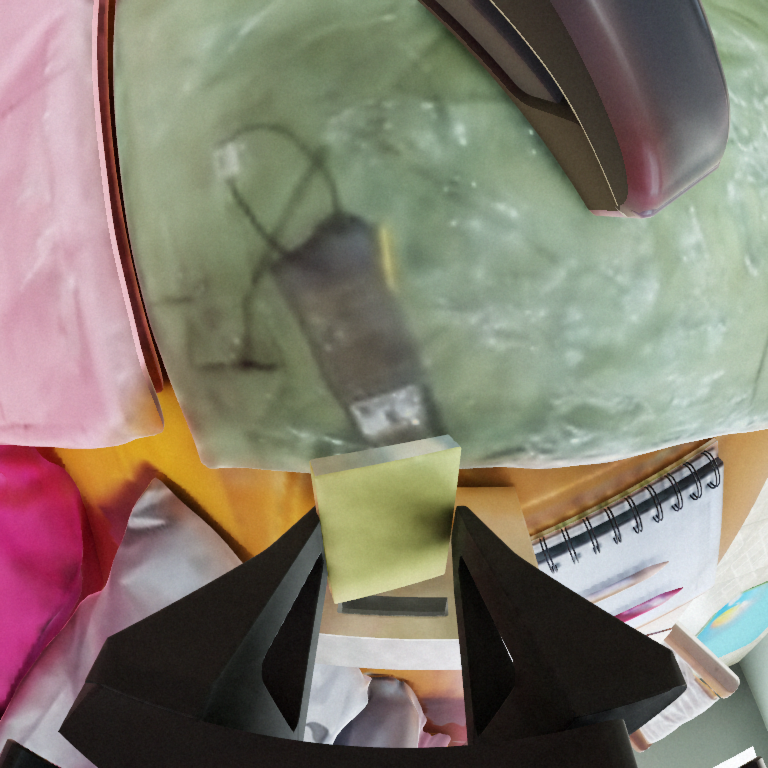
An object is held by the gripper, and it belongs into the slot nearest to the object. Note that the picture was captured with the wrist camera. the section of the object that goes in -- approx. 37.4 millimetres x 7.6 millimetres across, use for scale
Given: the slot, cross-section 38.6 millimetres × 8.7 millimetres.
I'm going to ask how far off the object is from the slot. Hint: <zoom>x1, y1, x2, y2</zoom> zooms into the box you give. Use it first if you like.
<zoom>230, 410, 520, 700</zoom>
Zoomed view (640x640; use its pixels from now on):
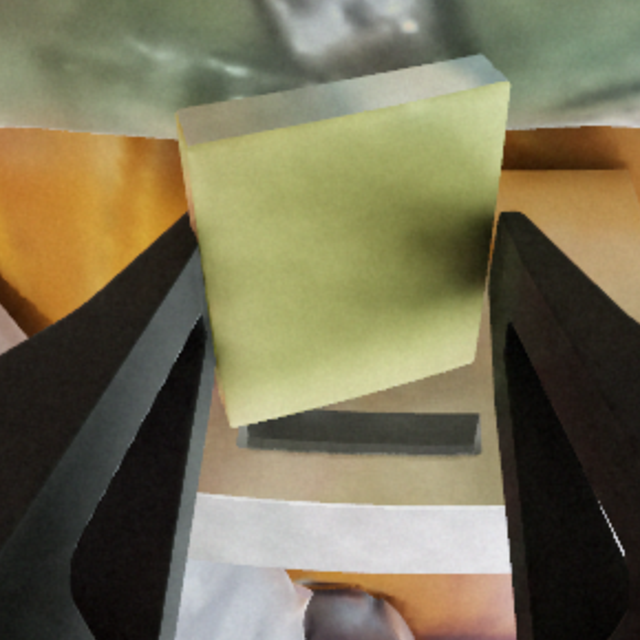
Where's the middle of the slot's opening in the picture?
(359, 433)
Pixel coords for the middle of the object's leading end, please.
(348, 381)
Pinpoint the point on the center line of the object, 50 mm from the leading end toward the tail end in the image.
(350, 103)
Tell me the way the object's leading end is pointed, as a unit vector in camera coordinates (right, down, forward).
[0.00, 0.92, 0.40]
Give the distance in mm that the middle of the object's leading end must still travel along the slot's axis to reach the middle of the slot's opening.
16 mm
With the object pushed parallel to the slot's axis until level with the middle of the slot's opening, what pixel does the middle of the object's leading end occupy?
(349, 437)
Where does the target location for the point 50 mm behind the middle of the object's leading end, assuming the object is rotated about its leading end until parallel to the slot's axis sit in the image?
(346, 110)
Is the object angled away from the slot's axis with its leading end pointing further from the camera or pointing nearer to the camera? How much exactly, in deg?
Nearer, 1°
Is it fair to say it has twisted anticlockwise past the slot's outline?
Yes
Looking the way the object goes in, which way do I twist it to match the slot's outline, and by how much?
Clockwise, 23°
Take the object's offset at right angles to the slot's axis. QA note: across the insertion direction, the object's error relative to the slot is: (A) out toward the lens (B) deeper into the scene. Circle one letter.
A
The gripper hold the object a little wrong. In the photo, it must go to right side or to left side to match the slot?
Right side
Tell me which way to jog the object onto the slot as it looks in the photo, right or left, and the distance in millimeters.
Right, 2 millimeters
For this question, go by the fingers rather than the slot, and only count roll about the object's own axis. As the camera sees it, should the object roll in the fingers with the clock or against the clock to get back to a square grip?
with the clock
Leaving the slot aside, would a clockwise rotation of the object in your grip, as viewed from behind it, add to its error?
No
